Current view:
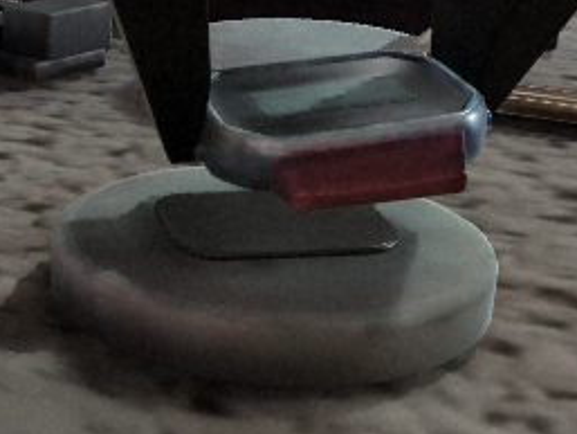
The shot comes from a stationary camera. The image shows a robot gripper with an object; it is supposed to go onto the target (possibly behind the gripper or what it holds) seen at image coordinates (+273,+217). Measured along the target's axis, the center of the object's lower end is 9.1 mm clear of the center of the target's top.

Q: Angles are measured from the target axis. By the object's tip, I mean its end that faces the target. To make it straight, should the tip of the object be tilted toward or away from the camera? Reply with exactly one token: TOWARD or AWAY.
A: TOWARD

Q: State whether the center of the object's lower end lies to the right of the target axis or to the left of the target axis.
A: right

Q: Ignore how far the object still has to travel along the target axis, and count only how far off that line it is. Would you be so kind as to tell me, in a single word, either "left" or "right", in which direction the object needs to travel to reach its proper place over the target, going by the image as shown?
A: left

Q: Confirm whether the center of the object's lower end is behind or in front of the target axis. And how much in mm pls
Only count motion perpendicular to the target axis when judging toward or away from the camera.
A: 4.1 mm behind

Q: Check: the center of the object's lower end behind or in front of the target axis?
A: behind

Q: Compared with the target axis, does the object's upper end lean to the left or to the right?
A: left

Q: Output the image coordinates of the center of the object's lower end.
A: (330, 145)

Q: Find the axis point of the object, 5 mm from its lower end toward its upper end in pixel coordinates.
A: (330, 108)

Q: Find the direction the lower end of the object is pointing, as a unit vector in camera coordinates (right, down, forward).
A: [0.08, 0.90, 0.43]

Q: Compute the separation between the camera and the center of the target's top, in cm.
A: 17.1 cm

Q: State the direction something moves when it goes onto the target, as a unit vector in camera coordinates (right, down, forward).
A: [0.00, 0.93, 0.36]

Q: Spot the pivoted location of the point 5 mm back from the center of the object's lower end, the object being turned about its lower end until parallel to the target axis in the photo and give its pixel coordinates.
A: (333, 107)

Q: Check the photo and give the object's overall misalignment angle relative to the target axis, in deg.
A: 7

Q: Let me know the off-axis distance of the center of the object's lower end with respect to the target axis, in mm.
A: 7.6
